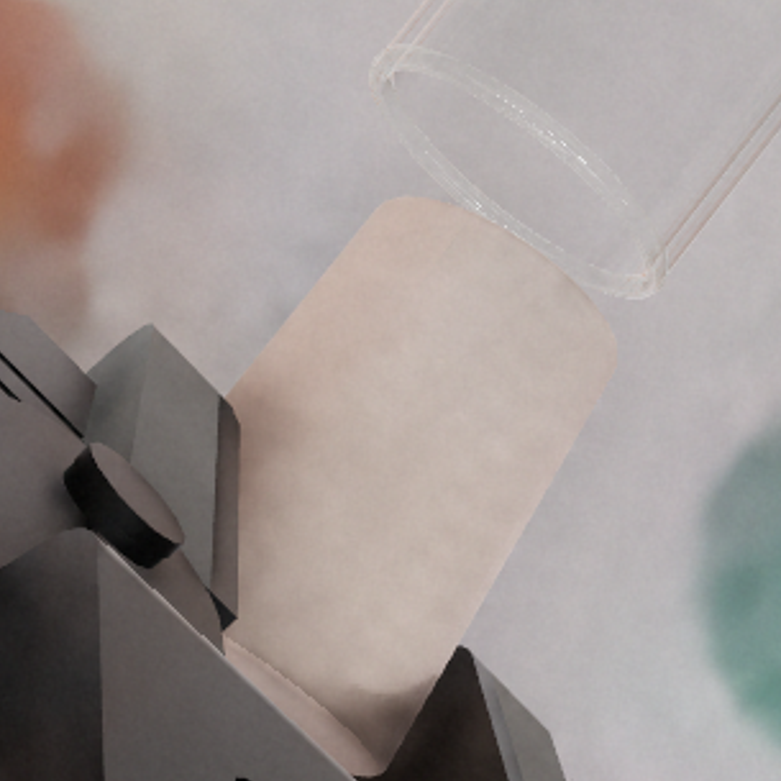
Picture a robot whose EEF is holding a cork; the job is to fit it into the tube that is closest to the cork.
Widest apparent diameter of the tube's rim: 322 px
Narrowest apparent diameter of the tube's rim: 93 px
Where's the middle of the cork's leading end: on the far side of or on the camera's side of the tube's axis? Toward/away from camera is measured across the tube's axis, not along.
Far side
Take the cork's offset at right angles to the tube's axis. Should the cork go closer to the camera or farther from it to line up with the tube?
Closer
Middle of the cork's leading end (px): [499, 284]
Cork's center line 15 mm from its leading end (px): [351, 501]
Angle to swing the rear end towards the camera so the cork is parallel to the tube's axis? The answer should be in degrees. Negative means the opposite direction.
-6.0
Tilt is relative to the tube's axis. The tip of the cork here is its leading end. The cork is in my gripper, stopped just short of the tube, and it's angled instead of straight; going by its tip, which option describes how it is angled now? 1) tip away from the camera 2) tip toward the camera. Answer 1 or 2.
1
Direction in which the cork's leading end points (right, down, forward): [0.56, -0.81, 0.16]
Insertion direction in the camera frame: [0.62, -0.78, 0.06]
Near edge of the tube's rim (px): [539, 143]
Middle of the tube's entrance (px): [510, 183]
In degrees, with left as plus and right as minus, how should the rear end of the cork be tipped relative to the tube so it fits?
+3.6°
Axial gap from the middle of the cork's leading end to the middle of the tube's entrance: 3.6 mm
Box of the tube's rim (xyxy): [383, 75, 640, 286]
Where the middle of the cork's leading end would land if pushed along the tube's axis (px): [538, 234]
